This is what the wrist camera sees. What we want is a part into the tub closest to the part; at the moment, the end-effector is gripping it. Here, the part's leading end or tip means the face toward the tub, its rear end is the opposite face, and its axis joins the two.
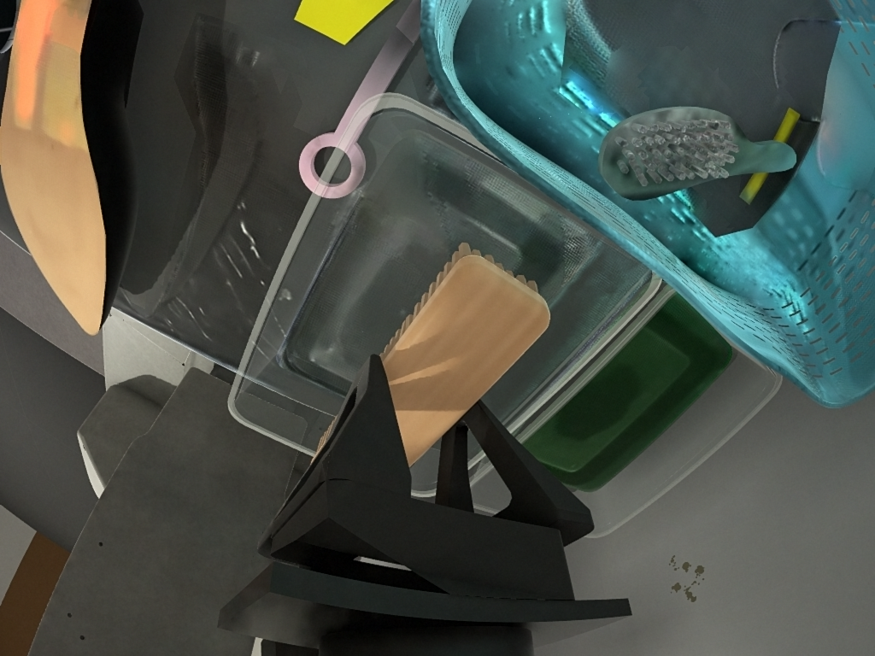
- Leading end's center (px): (410, 375)
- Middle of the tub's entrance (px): (410, 358)
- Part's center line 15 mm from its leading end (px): (406, 399)
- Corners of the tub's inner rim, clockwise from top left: (385, 77), (665, 276), (427, 500), (227, 413)
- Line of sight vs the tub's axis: 39°
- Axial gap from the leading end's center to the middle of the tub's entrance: 0.3 cm
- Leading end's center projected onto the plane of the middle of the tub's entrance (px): (410, 371)

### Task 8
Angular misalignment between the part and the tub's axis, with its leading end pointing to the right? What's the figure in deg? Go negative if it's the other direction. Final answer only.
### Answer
1

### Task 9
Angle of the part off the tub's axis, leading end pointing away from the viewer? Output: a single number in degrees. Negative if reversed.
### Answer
1

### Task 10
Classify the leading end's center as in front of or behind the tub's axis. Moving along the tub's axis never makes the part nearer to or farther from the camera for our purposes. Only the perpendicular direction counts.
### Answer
Behind

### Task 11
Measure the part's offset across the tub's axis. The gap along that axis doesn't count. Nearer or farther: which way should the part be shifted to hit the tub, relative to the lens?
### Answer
Nearer
